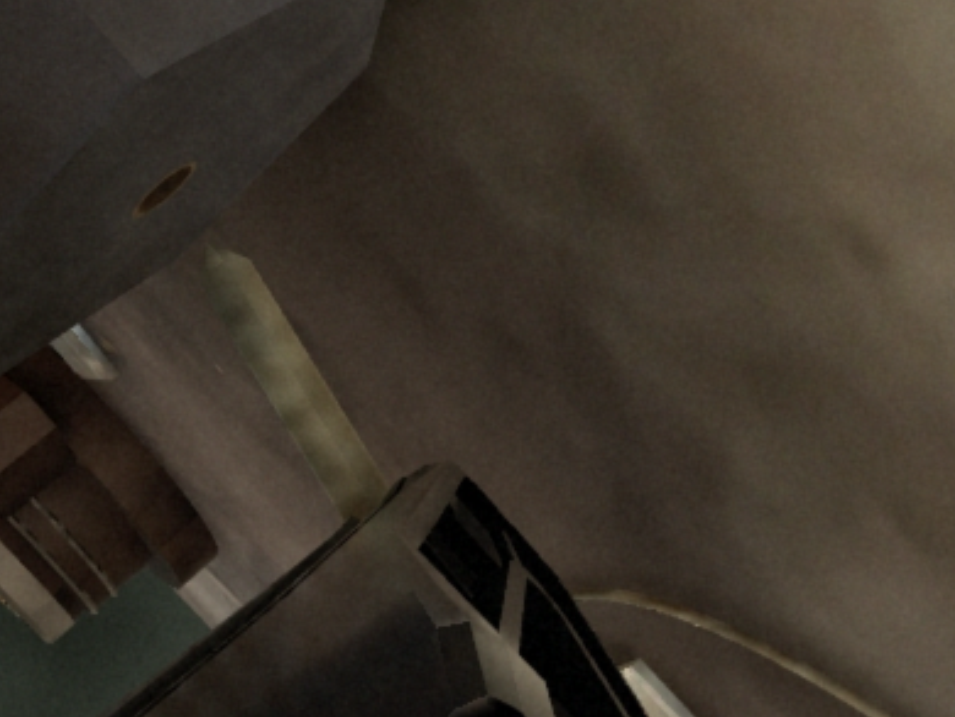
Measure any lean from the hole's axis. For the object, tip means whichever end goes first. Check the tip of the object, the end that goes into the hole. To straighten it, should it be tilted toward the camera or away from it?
Toward the camera
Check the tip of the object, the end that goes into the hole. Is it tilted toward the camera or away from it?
Away from it
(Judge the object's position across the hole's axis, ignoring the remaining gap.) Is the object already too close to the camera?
No
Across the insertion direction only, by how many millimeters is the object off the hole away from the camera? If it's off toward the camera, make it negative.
+6.0 mm
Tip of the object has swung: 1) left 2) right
2
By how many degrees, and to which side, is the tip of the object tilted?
10° to the right
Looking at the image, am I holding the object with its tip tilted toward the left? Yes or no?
No
